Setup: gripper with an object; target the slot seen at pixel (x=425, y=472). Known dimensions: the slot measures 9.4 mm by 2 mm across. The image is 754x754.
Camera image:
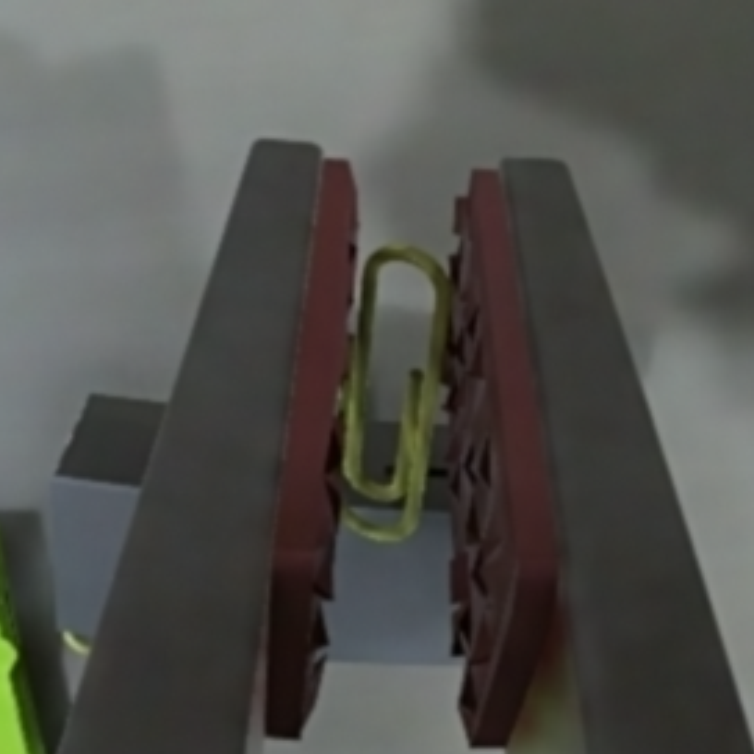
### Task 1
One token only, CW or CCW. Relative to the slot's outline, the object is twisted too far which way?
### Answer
CW
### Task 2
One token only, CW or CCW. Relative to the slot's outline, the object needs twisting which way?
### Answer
CCW
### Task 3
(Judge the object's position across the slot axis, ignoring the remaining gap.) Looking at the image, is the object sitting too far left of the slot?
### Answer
Yes
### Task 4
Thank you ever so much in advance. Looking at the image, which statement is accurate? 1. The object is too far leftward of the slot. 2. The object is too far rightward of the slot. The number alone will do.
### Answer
1
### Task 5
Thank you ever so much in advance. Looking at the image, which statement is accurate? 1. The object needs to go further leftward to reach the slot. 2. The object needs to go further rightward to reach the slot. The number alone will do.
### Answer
2
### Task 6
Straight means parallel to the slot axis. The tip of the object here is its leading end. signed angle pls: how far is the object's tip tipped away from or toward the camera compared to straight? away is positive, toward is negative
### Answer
+14°
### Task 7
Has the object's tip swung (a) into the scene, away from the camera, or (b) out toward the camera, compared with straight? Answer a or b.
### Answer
a
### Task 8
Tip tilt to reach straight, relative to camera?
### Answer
14° toward the camera.
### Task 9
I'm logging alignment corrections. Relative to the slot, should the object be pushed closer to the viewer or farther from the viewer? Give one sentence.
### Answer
It should be pushed farther from the viewer.
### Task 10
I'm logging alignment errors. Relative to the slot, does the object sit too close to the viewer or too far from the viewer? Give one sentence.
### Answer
It sits too close to the viewer.
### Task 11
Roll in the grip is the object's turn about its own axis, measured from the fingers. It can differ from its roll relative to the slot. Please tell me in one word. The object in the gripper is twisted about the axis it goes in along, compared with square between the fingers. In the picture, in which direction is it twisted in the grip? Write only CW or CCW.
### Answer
CW
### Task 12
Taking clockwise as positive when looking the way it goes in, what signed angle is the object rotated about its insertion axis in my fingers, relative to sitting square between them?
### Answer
24°
